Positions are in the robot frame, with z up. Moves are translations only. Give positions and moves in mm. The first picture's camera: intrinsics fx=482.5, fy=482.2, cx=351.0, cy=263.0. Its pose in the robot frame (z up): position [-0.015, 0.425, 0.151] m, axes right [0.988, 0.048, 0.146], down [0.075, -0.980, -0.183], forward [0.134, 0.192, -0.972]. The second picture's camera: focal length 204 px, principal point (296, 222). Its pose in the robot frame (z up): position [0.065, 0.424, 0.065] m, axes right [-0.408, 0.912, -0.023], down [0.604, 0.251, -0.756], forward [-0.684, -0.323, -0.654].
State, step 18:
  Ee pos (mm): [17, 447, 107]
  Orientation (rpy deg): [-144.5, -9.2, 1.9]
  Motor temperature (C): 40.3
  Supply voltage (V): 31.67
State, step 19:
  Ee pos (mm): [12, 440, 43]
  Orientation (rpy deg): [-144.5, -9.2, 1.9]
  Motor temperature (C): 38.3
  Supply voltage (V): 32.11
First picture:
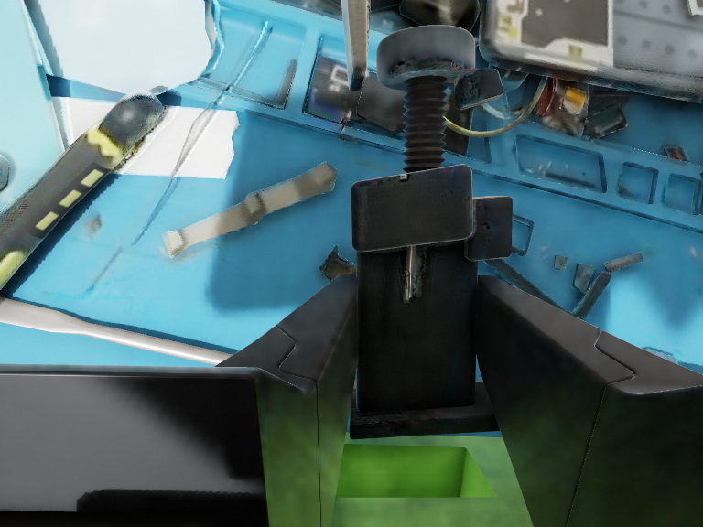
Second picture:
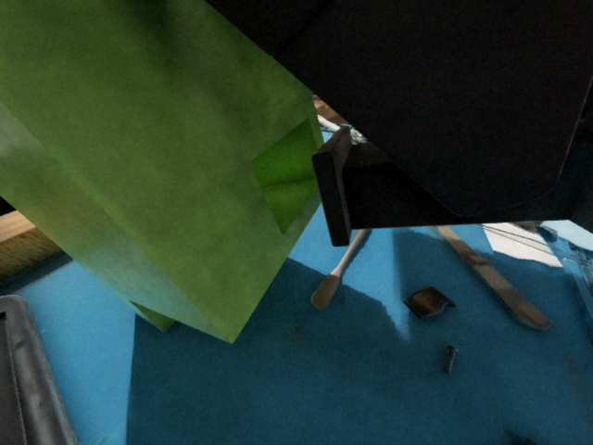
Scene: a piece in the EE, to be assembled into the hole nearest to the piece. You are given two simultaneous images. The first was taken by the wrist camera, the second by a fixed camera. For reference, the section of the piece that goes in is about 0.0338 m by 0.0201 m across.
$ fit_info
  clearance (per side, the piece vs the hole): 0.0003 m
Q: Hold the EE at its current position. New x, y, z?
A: [12, 440, 43]
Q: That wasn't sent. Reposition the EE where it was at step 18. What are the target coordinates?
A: [17, 447, 107]
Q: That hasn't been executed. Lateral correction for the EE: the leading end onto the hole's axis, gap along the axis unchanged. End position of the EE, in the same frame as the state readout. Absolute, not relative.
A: [9, 439, 45]
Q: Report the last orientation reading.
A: [-144.5, -9.2, 1.9]
